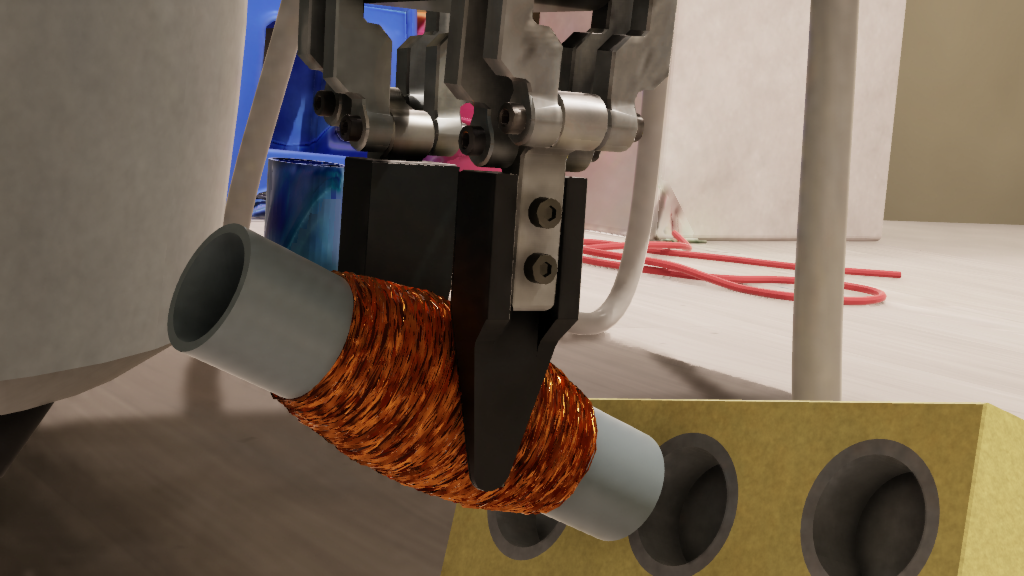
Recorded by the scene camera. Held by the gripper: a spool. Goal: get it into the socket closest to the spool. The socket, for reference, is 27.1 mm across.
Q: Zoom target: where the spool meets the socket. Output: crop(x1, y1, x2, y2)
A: crop(300, 56, 820, 576)
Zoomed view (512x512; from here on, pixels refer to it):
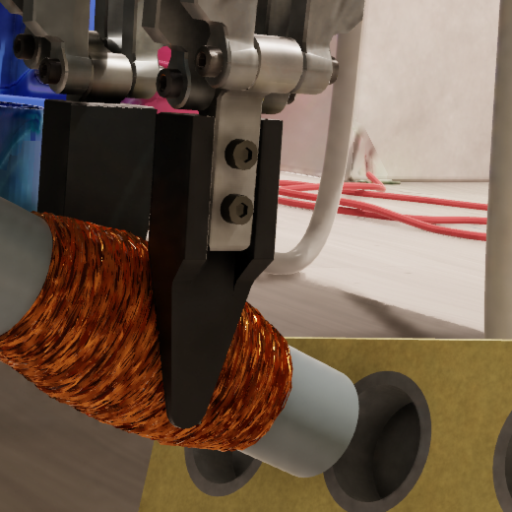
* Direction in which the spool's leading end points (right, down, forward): [0.72, 0.40, 0.57]
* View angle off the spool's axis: 48 degrees
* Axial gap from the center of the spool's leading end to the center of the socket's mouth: 18 mm
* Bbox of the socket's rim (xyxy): [331, 384, 420, 502]
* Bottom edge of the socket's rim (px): [356, 500]
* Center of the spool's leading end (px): [316, 423]
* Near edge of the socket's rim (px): [416, 456]
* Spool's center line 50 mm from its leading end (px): [147, 342]
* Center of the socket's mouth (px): [374, 442]
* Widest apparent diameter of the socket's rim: 121 px
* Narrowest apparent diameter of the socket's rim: 85 px
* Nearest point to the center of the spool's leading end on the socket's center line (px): [318, 423]
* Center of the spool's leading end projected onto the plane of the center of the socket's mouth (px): [373, 442]
